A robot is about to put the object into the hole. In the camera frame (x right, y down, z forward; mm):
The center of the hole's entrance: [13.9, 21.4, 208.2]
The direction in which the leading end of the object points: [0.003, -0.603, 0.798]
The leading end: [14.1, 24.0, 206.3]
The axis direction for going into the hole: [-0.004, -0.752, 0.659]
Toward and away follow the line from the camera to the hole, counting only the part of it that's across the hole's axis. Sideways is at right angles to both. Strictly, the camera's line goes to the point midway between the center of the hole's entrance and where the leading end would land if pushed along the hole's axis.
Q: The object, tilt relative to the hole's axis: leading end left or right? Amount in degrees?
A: left, 1 deg
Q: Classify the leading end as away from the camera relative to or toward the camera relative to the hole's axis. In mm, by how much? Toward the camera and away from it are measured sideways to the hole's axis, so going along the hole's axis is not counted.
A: 0 mm
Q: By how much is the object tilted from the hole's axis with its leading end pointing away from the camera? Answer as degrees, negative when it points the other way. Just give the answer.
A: +12
